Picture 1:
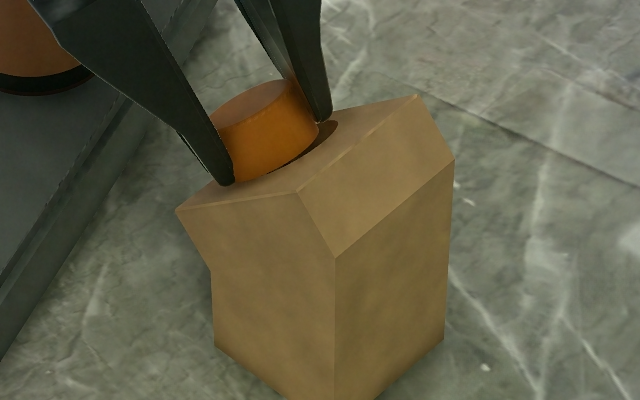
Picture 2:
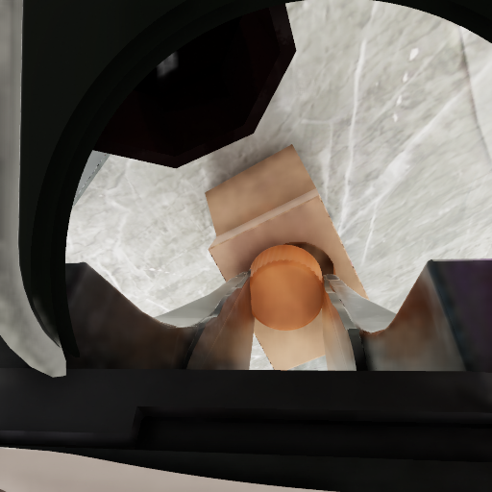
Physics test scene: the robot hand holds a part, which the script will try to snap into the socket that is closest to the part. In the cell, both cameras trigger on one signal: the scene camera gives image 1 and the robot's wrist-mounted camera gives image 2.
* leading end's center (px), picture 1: x=272, y=153
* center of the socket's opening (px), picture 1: x=290, y=149
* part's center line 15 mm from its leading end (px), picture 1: x=246, y=106
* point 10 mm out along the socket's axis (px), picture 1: x=272, y=117
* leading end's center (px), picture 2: x=285, y=279
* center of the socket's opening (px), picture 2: x=297, y=278
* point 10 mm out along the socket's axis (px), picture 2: x=297, y=287
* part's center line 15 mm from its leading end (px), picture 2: x=284, y=296
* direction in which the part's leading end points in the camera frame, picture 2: [0.10, -0.33, 0.94]
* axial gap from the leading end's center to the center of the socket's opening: 1.6 mm
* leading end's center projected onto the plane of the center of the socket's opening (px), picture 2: x=285, y=277
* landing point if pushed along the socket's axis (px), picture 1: x=275, y=158
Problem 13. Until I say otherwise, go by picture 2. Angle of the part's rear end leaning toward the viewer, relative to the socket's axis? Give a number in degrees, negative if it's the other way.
-4.3
